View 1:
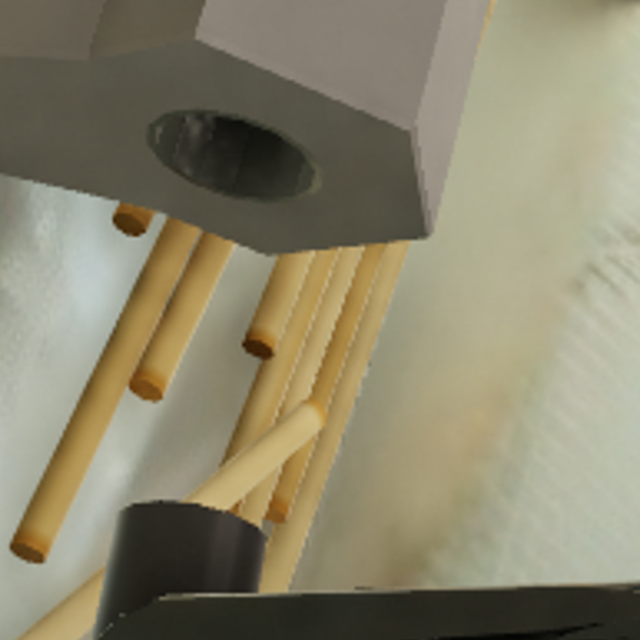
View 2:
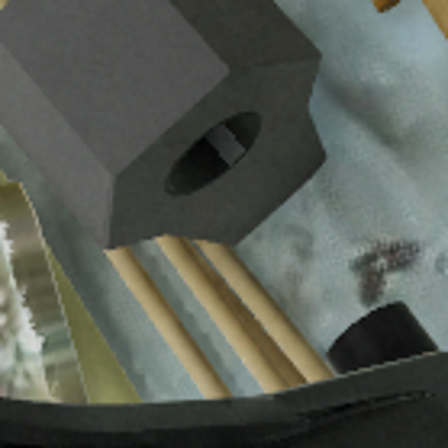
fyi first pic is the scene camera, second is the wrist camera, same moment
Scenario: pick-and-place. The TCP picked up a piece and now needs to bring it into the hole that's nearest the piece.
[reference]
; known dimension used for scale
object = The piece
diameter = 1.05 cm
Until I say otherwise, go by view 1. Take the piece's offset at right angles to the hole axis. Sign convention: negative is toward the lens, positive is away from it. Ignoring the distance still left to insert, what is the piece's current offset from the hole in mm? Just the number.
-1.0
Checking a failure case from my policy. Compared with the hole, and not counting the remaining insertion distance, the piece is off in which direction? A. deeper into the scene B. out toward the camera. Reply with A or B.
B
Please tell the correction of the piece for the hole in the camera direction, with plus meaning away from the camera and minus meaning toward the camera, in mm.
+1.0 mm
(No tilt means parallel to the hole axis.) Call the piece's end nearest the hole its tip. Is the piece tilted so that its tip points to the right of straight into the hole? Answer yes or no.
no
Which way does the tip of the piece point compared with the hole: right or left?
Left
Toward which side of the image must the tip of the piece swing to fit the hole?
Right
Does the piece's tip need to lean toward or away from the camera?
It needs to lean toward the camera.
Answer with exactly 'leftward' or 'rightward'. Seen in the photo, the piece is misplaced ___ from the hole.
rightward
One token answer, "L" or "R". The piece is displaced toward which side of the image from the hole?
R
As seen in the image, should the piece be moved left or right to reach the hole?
Left
